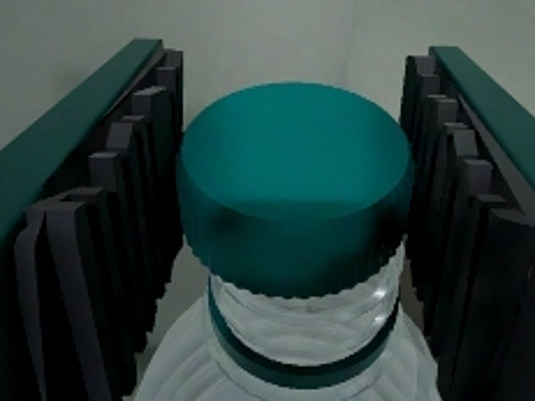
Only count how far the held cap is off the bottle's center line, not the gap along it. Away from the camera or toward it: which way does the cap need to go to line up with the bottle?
toward
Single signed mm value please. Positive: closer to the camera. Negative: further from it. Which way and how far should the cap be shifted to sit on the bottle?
2.8
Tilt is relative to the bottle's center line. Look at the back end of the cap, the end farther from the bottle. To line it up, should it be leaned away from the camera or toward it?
Toward it
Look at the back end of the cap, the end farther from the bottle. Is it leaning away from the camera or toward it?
Away
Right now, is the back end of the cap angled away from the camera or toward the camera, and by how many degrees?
Away from the camera, 3 degrees
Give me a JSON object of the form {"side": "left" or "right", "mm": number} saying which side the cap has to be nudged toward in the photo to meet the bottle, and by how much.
{"side": "right", "mm": 2.1}
